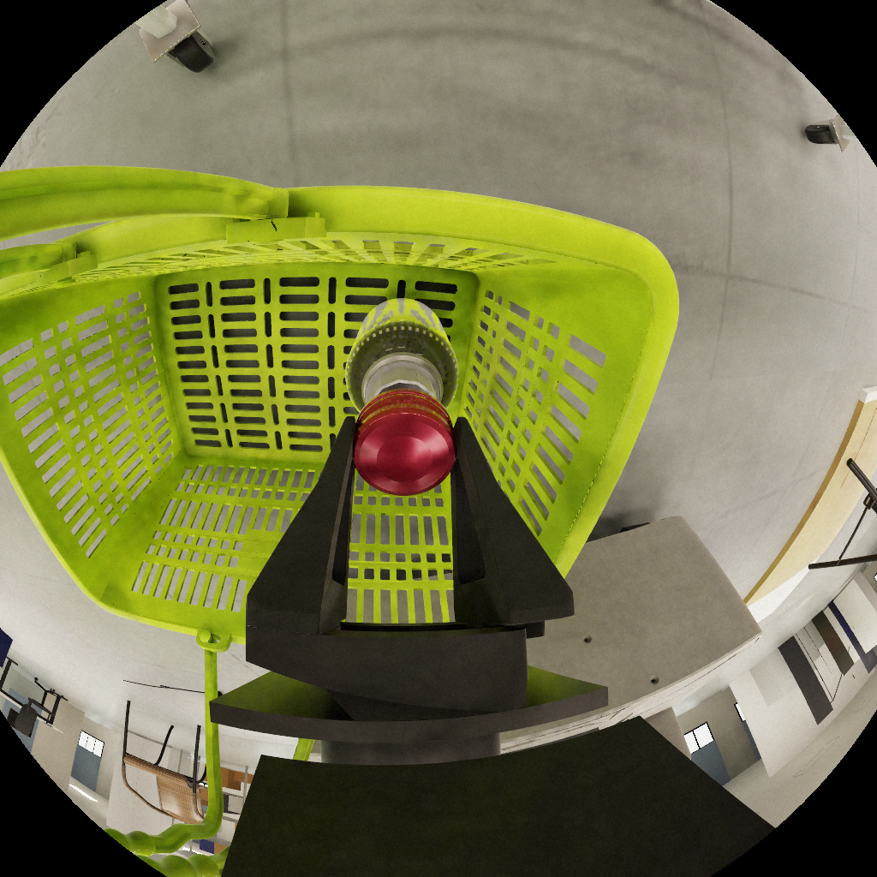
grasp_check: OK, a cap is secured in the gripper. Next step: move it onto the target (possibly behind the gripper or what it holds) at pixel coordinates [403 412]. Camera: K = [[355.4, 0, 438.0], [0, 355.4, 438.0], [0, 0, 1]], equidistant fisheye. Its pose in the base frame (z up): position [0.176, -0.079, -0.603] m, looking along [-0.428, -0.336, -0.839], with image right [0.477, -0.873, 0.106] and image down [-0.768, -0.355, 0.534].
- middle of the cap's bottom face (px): (403, 430)
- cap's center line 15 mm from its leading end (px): (404, 452)
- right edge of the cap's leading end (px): (451, 428)
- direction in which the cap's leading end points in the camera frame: [-0.11, -0.54, 0.84]
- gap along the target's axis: 24.2 mm
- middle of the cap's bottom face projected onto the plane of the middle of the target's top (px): (402, 403)
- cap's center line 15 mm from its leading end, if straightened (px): (404, 452)
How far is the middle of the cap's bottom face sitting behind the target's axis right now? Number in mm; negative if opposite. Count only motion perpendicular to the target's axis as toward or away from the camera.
-4.6
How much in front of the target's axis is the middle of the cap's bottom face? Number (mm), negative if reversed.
4.6
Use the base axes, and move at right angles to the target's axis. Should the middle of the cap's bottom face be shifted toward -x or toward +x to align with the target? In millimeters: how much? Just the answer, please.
3.9 mm -x
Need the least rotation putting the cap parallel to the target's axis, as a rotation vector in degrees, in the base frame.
[0, 0, 0]
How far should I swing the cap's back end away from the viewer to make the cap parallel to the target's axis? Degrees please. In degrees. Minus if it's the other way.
-0.3
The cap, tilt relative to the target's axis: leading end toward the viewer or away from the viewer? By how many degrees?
0.3° toward
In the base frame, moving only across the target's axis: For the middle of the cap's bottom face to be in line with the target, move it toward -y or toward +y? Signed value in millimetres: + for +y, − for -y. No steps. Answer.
-2.3
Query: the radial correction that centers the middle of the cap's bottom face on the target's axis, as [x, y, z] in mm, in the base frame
[-3.9, -2.3, 0.0]
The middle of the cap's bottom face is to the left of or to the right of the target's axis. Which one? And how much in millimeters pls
0.2 mm left
